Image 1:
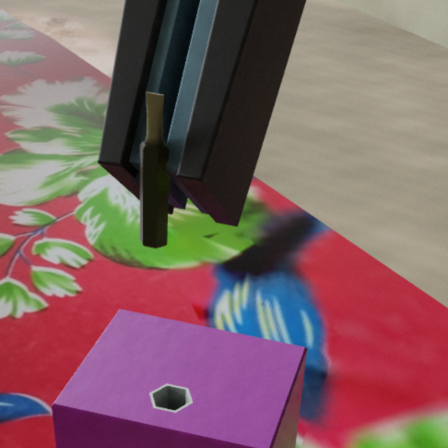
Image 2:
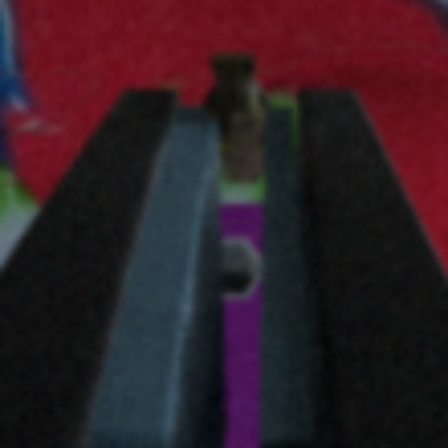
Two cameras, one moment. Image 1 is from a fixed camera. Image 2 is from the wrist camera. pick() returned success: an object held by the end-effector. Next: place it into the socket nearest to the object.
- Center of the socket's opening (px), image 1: (171, 397)
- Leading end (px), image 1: (153, 243)
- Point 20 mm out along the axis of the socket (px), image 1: (170, 312)
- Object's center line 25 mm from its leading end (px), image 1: (155, 93)
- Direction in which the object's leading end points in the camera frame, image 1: [-0.12, 0.84, 0.53]
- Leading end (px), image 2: (242, 164)
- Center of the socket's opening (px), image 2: (229, 268)
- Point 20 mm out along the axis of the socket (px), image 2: (220, 221)
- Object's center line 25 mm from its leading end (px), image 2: (232, 56)
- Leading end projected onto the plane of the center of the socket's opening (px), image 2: (252, 260)
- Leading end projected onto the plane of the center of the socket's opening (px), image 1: (155, 398)
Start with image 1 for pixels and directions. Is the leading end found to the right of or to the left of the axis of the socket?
Left
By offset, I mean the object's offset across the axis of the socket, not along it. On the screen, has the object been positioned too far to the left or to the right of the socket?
It has been positioned too far to the left.
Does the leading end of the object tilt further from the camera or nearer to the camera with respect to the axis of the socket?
Nearer
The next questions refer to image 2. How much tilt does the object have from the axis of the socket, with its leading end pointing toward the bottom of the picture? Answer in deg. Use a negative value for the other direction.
-4.7
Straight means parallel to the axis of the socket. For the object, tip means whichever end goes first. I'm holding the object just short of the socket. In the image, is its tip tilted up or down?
Up
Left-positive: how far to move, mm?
3 mm
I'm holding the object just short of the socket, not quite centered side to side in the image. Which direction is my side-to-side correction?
Leftward.
